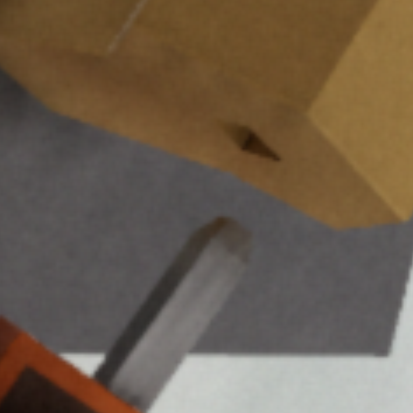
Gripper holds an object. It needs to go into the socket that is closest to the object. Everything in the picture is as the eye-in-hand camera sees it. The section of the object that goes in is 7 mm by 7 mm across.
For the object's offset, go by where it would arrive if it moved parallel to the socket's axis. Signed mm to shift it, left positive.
5 mm
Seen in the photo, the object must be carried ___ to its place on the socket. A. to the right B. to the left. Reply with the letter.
B
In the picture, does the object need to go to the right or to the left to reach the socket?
It needs to go to the left.
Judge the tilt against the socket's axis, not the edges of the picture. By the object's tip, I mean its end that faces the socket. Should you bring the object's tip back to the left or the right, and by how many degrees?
The left, 3°
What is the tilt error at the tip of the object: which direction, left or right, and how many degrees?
Right, 3°
